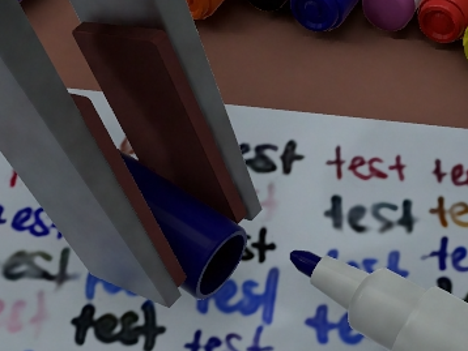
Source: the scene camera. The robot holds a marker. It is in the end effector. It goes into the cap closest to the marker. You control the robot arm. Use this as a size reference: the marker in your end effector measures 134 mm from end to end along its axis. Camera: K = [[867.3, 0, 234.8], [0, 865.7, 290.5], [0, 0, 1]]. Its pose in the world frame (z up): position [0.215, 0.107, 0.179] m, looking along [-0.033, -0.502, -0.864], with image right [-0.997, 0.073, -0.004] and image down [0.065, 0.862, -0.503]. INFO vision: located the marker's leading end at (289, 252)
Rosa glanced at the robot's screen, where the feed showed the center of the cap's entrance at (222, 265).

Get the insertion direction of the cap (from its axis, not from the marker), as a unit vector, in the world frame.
[0.74, -0.68, 0.01]
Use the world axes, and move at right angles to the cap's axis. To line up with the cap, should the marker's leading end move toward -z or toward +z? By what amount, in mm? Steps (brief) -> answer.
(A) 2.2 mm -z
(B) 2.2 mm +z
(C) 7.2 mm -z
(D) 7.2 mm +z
Move toward the bottom of the picture ≈ 9.1 mm, along [0.61, 0.65, -0.45]
Move away from the viewer ≈ -2.1 mm, along [-0.30, -0.34, -0.89]
z: 9.1 × -0.45 + -2.1 × -0.89 = -2.2 mm
Answer: A
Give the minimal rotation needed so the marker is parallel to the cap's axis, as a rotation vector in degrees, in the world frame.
[-2, -2, -2]
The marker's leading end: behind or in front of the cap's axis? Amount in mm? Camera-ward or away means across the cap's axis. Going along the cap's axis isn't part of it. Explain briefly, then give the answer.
Leading end at (289, 252), cap at (222, 265)
Gap along the axis ≈ 9.2 mm
Pushed straight in, it lands at (251, 228)
Its miss has a component of 3.7 px away from the viewer
Scale that way ≈ 1.75 px/mm
Offset = 3.7 / 1.75 = 2.1 mm
Answer: Behind, 2.1 mm
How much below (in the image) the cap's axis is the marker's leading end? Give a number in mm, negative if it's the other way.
-9.1
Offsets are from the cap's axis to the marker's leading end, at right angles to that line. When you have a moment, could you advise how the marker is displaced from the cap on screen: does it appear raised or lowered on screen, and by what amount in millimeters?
Raised, 9.1 mm
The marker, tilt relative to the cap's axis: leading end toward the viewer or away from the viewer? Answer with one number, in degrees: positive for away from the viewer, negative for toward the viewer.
+2
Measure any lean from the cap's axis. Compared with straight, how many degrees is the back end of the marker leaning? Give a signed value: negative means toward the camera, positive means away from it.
-2°
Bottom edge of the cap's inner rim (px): (202, 294)
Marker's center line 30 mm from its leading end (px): (428, 332)
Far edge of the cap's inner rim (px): (232, 270)
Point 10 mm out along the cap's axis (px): (263, 293)
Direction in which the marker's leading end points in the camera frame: [-0.80, -0.49, 0.35]
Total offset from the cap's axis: 9.3 mm
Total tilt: 4°
